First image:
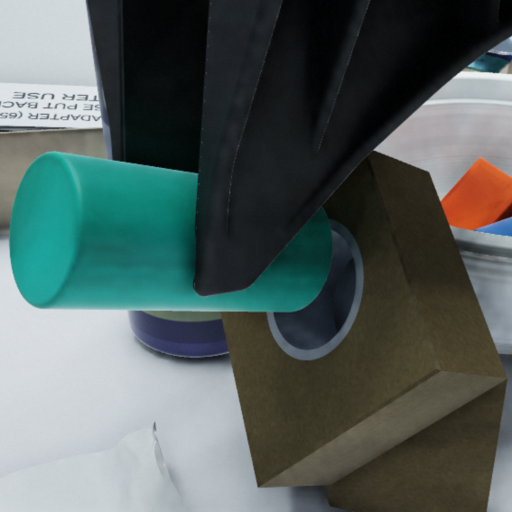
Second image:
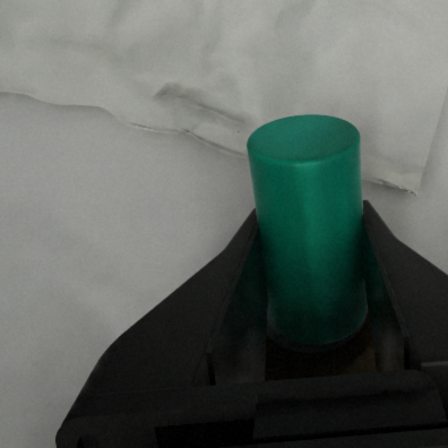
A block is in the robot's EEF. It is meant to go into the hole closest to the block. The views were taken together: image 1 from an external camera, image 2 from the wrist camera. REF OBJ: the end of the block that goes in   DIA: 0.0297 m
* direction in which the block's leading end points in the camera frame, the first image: [0.65, 0.06, 0.76]
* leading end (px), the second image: (319, 310)
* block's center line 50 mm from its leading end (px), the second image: (305, 169)
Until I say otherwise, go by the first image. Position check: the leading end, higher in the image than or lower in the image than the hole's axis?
higher
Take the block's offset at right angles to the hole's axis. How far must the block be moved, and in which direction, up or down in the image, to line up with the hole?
8.0 mm down
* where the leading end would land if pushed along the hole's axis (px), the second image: (320, 326)
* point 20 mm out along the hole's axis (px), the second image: (309, 264)
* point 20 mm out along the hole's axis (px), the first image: (246, 275)
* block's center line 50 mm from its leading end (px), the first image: (92, 233)
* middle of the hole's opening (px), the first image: (312, 288)
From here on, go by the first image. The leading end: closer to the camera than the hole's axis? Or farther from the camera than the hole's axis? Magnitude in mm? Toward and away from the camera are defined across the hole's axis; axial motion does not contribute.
farther, 1.2 mm
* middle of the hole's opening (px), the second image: (313, 308)
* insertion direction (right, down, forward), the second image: [0.02, 0.81, 0.59]
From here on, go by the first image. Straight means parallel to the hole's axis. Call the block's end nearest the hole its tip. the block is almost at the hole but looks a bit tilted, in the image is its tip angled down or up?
its tip is angled up.
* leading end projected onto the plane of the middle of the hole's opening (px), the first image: (316, 256)
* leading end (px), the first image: (293, 250)
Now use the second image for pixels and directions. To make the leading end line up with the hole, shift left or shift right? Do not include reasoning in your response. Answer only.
left
